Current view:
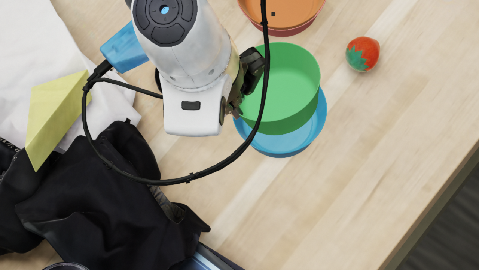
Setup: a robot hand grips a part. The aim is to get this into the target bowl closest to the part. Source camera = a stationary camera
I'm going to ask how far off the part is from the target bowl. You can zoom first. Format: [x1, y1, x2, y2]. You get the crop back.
[200, 30, 400, 230]
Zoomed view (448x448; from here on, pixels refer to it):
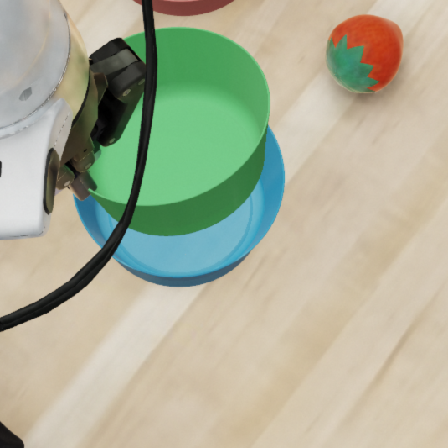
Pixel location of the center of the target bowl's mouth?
[178, 177]
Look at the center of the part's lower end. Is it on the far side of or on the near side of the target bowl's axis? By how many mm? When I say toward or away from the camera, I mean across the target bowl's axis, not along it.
Near side, 7.1 mm
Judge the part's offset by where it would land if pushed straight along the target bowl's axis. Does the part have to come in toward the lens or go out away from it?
out
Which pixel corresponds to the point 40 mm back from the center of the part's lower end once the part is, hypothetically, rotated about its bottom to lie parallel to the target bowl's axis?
[176, 137]
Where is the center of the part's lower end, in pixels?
[178, 165]
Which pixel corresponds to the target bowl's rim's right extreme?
[282, 170]
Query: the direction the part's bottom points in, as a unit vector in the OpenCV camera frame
[0.21, 0.56, 0.80]
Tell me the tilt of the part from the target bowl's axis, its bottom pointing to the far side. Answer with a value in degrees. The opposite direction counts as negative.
-14
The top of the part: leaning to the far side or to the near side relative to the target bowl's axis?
Far side
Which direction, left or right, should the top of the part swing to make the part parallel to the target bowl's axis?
Right
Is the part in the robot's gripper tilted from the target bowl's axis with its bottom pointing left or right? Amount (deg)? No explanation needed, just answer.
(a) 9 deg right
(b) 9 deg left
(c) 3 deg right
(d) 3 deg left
a
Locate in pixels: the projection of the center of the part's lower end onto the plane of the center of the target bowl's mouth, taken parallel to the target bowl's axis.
[180, 189]
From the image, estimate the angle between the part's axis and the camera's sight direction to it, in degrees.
38 deg
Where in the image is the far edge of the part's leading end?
[177, 96]
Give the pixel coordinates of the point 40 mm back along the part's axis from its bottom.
[164, 123]
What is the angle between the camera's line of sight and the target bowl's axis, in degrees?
22 deg
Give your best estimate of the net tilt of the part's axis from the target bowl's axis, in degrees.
17 deg
